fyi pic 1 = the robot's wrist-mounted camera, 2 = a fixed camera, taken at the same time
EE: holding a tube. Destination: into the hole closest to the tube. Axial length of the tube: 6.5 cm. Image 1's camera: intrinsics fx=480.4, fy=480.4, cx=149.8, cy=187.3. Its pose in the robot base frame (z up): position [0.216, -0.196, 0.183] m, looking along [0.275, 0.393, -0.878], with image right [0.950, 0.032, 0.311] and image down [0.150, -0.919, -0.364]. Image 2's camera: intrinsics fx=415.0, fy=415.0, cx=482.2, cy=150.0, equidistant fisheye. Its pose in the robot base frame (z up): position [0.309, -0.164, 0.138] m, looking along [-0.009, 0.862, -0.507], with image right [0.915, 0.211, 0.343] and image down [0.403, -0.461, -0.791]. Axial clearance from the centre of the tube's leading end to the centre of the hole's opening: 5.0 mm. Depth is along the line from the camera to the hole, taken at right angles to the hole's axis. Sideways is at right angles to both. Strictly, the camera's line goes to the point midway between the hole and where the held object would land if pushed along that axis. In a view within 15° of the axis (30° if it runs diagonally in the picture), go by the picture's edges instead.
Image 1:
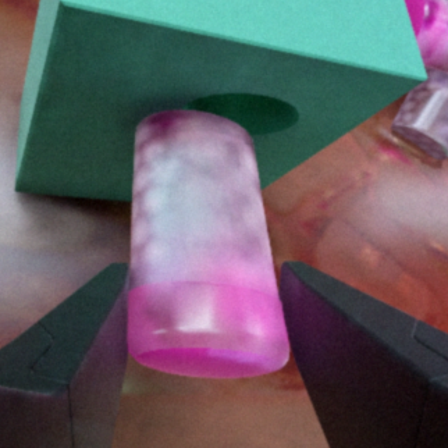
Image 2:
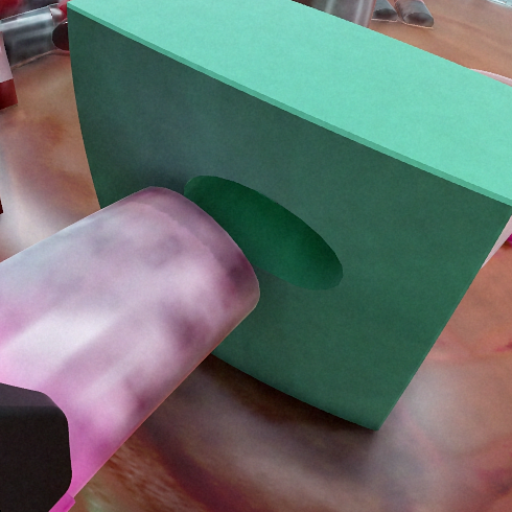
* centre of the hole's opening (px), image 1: (242, 114)
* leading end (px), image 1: (197, 134)
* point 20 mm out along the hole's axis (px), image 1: (250, 178)
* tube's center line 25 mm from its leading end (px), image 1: (202, 208)
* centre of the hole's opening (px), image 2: (256, 232)
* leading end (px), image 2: (194, 241)
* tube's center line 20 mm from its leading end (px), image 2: (119, 293)
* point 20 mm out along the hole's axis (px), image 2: (195, 311)
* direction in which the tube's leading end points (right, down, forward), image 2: [0.17, -0.28, 0.94]
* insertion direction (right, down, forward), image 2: [0.14, -0.49, 0.86]
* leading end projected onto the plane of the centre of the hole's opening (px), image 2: (208, 226)
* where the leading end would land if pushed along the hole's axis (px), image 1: (195, 119)
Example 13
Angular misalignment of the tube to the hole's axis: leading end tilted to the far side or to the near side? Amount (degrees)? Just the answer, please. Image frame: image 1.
13.0 degrees to the far side
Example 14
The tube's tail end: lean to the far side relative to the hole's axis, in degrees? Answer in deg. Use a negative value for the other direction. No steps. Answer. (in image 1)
-13.0
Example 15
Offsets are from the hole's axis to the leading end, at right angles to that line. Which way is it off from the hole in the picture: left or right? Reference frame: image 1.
Left
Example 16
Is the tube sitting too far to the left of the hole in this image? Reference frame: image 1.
Yes
